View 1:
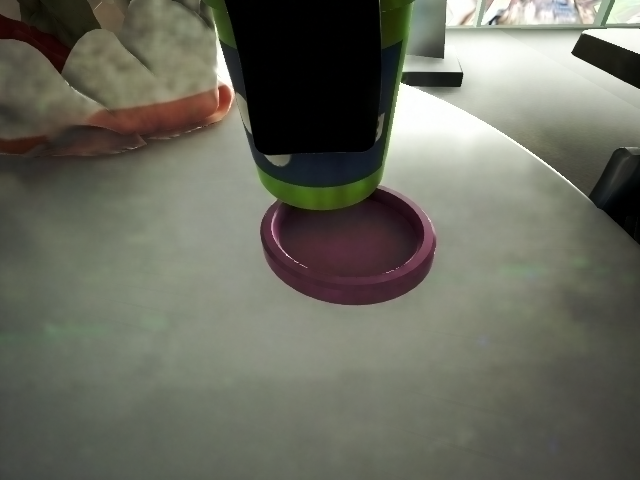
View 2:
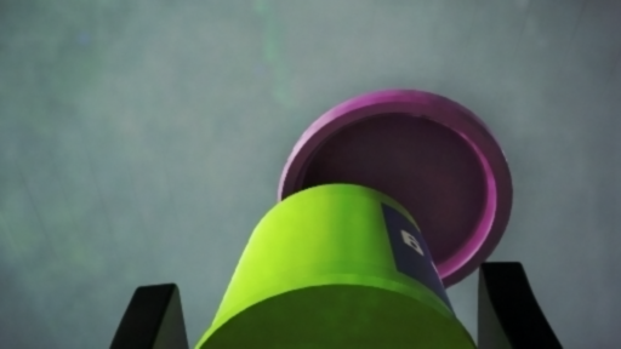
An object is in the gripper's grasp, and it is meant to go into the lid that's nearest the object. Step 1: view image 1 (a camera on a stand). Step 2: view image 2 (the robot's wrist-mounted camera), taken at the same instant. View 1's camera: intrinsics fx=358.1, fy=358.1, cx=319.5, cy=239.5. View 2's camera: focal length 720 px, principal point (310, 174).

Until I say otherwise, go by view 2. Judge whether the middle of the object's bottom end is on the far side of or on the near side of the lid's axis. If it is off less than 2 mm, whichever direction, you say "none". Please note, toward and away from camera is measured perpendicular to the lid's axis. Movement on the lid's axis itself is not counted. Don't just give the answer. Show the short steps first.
View 2: leading end at (334, 260), lid at (391, 205)
View 1: leading end at (320, 170), lid at (346, 222)
Let g be the gap along the axis, d the offset away from view 2's camera, and s the offset to the right in view 2
s ≈ -10.9 mm
In view 2 it looks 11.8 mm out along the axis: 0.41 g + 0.91 d + 0.08 s = 11.8
In view 1 it looks 14.7 mm out along the axis: 0.81 g + 0.07 d - 0.58 s = 14.7
Solving: g = 9.5 mm, d = 9.6 mm
Answer: far side
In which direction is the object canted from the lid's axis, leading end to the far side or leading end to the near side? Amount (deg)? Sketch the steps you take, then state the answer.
If it were straight, the object would be seen about 29° from end-on
It's seen about 29° from end-on
Its back end leans 29 - 29 = 0°
Answer: 0°
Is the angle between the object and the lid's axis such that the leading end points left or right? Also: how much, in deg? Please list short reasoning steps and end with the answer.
Leading end at (334, 260)
30 mm back along its center line: (338, 344)
If it were straight, that would be at (319, 344)
The difference has a component of 18.5 px right
At about 5.86 px/mm, that's 18.5 / 5.86 = 3.2 mm
Its back end leans asin(3.2 / 30) = 6° that way, so its leading end points left
Answer: 6° left
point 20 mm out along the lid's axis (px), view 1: (349, 155)
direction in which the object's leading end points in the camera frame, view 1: [0.03, 0.71, 0.70]
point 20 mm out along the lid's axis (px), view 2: (390, 249)
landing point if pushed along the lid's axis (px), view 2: (337, 239)
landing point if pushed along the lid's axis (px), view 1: (320, 198)
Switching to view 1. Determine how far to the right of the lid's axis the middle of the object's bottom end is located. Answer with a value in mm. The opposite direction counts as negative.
-7.7
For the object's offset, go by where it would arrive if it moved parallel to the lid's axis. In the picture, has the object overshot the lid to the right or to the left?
It has overshot to the left.
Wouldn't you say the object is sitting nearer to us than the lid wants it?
No
